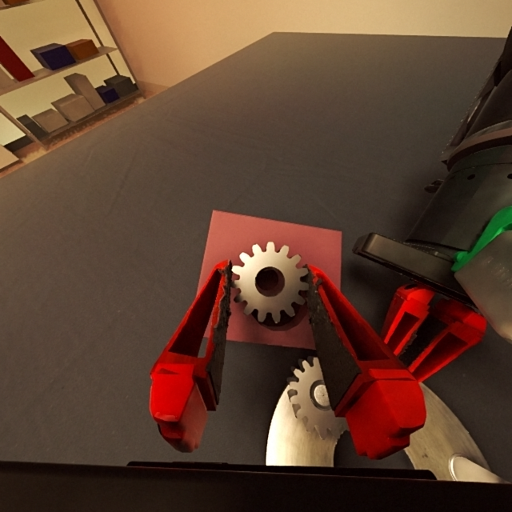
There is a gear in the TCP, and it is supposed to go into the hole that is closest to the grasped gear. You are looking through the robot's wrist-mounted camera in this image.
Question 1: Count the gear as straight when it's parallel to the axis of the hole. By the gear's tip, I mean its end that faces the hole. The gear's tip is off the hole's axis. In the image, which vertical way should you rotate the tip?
Down
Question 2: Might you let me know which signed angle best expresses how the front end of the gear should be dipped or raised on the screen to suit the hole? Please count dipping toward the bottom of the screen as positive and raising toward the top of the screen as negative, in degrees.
+7°
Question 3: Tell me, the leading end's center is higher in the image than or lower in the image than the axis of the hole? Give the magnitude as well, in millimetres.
higher, 13 mm
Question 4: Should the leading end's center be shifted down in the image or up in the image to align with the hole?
down
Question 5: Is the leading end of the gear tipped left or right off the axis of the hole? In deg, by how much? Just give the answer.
right, 7 deg
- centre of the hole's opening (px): [279, 297]
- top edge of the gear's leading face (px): [266, 247]
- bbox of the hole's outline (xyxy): [248, 266, 309, 331]
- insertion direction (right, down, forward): [-0.11, 0.20, 0.97]
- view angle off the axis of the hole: 14 deg
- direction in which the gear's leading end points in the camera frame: [0.01, 0.08, 1.00]
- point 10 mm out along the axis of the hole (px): [282, 298]
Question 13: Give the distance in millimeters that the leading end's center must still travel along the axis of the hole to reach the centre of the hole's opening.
Unclear from nearly end-on: roughly 6 to 19 mm. A look from the side would settle it.
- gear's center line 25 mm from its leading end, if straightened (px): [275, 275]
